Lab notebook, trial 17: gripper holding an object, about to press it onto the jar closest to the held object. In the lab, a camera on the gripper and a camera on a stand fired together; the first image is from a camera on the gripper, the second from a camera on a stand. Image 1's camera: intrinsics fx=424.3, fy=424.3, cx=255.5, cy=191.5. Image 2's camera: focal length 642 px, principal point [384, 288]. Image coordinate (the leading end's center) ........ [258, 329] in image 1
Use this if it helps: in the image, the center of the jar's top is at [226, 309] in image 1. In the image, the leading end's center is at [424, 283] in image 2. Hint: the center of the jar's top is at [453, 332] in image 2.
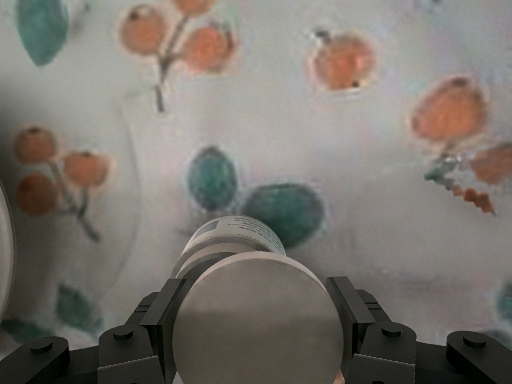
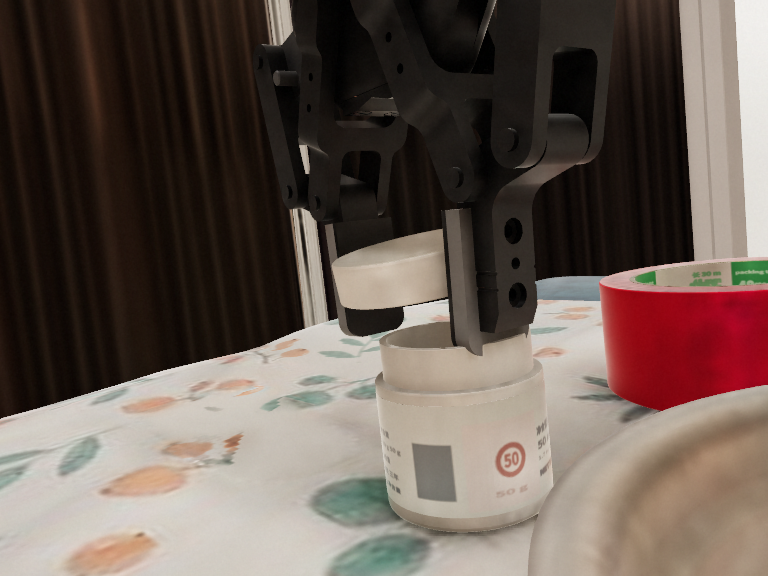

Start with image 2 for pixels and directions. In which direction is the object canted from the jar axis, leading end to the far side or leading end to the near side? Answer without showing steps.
far side
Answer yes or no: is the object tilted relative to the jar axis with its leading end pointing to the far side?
yes
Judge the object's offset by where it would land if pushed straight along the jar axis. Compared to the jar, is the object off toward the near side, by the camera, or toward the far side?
Toward the far side, 8.9 mm.
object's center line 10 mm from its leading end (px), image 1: [257, 341]
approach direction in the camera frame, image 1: [0.02, -0.18, 0.98]
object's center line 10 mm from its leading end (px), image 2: [416, 251]
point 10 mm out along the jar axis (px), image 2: [450, 297]
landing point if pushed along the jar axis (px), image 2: [428, 329]
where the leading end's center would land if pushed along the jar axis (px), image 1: [258, 309]
